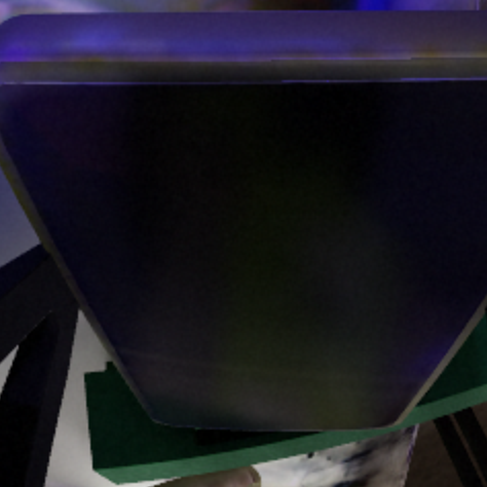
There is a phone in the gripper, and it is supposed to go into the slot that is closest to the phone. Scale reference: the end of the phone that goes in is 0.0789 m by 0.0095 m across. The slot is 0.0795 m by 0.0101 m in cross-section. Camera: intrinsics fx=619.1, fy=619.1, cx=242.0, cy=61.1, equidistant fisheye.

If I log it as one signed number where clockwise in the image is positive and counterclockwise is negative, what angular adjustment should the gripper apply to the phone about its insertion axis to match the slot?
-14°
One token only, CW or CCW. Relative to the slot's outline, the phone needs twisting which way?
CCW
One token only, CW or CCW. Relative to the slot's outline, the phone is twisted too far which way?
CW
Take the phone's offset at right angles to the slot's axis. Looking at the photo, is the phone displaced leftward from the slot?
Yes
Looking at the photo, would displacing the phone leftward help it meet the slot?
No
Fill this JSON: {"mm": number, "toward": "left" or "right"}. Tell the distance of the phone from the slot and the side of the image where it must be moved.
{"mm": 12, "toward": "right"}
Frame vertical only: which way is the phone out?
Toward the bottom
